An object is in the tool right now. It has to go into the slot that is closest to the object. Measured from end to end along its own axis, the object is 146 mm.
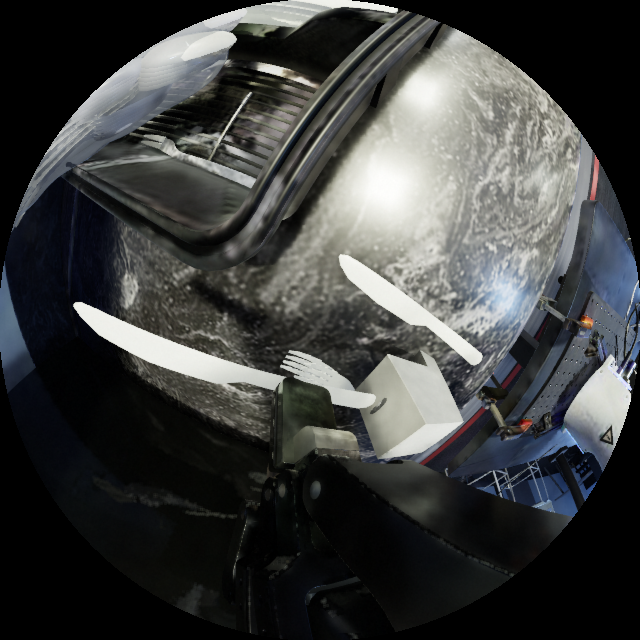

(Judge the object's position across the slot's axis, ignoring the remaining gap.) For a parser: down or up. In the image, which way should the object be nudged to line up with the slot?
down

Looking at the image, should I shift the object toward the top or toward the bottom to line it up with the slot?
Shift it toward the bottom of the image.
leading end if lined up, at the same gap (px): (374, 406)
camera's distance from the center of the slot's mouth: 12.3 cm
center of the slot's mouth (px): (378, 406)

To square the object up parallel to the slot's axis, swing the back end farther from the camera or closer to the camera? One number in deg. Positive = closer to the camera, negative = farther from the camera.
-1

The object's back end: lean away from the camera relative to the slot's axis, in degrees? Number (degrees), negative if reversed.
-1
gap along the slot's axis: 3 mm
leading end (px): (372, 402)

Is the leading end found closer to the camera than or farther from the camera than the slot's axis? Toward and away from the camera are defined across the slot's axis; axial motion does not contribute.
farther
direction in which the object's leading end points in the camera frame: [0.84, 0.32, 0.43]

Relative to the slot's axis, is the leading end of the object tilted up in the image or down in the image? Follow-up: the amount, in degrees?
0 degrees

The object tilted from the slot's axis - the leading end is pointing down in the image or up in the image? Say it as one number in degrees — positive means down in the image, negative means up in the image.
0
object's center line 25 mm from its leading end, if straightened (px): (334, 397)
